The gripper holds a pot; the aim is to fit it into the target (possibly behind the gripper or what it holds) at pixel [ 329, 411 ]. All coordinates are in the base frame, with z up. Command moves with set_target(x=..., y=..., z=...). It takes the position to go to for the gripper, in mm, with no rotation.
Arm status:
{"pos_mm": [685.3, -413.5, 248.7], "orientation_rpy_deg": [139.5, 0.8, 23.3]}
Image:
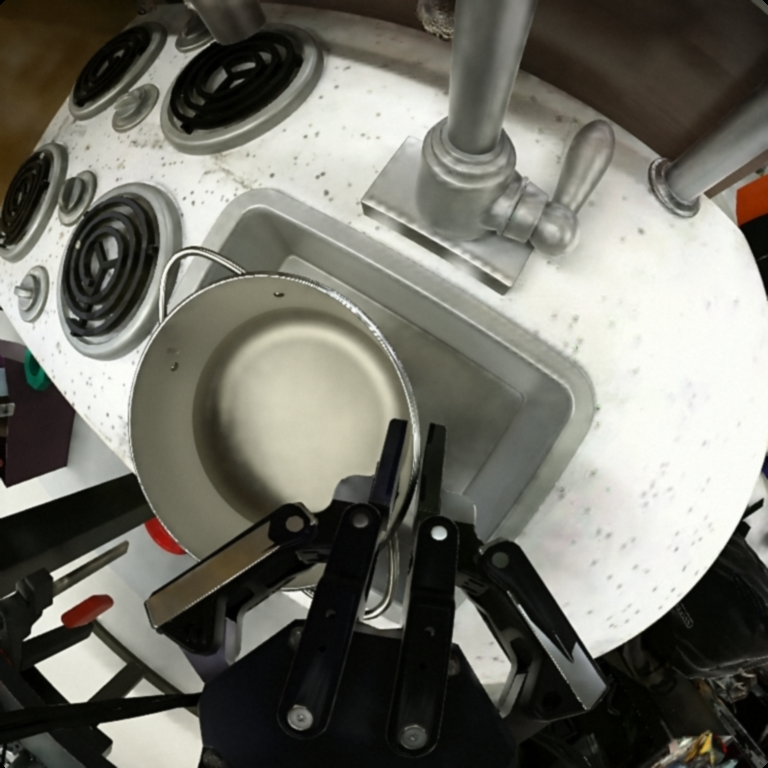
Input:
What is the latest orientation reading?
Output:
[139.5, 0.8, 23.3]
